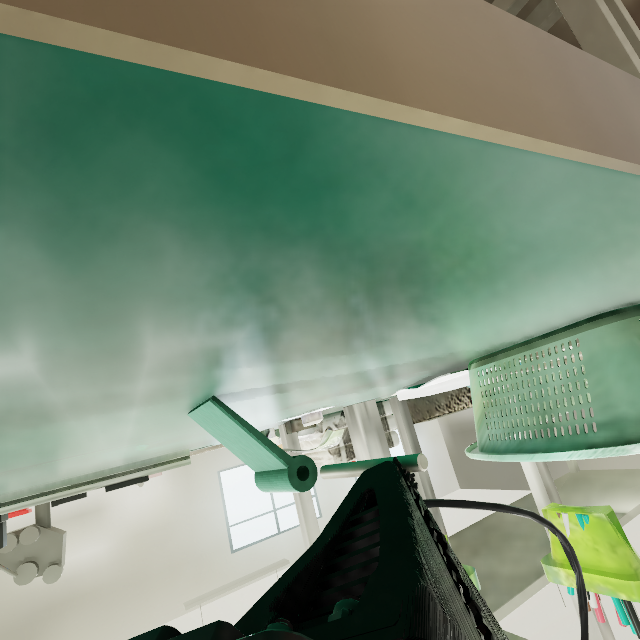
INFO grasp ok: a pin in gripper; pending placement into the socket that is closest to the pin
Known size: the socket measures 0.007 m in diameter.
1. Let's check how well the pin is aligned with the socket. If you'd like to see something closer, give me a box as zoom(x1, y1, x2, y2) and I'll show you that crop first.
zoom(270, 410, 390, 530)
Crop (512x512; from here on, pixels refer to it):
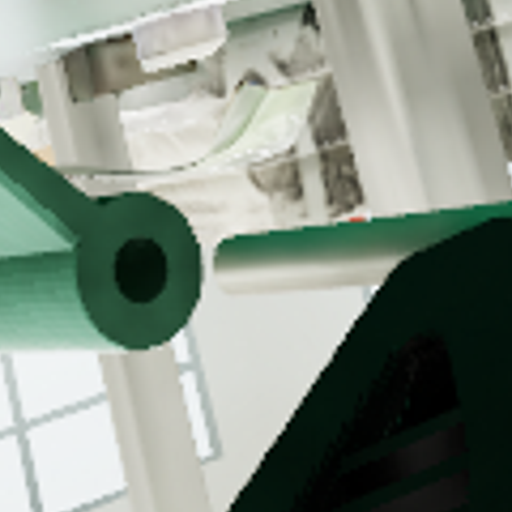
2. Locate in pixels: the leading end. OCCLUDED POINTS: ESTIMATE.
(230, 266)
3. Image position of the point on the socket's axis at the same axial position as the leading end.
(184, 265)
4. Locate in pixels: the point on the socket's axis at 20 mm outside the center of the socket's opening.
(238, 261)
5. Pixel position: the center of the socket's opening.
(141, 269)
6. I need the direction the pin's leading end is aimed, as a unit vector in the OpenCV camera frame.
[-0.65, 0.34, 0.68]
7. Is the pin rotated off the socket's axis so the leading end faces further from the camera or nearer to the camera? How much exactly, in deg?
9 deg nearer
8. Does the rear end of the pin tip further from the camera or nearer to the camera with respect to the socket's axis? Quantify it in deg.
9 deg further
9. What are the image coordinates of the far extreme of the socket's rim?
(168, 267)
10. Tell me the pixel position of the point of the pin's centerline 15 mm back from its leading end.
(327, 256)
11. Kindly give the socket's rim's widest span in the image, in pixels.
67
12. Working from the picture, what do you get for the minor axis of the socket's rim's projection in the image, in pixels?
54
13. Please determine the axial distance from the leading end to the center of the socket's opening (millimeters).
9.4
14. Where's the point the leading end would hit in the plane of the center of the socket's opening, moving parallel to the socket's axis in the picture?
(185, 270)
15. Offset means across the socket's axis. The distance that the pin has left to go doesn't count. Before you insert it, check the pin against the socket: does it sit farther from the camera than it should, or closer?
Farther
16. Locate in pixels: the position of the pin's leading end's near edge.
(208, 268)
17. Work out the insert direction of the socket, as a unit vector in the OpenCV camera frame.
[-0.52, 0.36, 0.77]
